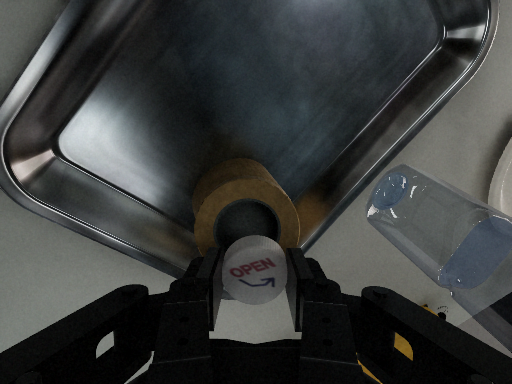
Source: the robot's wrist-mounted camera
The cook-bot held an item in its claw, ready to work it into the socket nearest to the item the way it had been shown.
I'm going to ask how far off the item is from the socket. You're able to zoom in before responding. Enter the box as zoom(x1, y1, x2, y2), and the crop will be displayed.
zoom(140, 170, 350, 380)
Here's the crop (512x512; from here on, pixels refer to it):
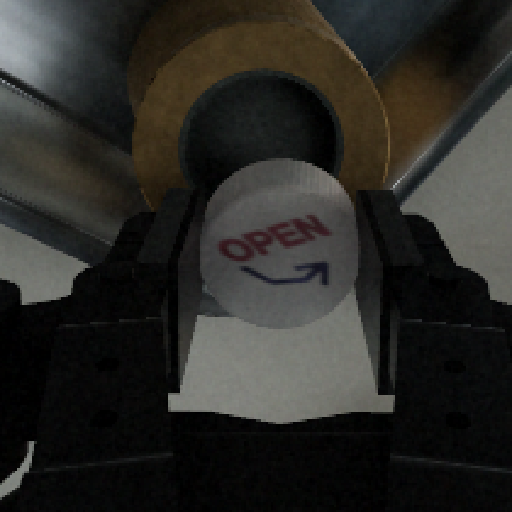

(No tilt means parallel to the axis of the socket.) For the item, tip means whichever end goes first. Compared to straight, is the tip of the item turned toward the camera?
Yes

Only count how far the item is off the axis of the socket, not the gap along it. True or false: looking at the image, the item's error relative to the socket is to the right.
True

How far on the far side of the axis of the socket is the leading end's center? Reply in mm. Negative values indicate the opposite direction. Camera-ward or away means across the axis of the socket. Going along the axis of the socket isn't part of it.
13

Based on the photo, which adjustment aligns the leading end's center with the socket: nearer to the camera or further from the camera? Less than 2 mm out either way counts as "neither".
nearer
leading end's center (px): (279, 229)
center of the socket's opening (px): (261, 148)
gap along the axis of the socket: 13 mm
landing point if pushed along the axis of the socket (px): (279, 206)
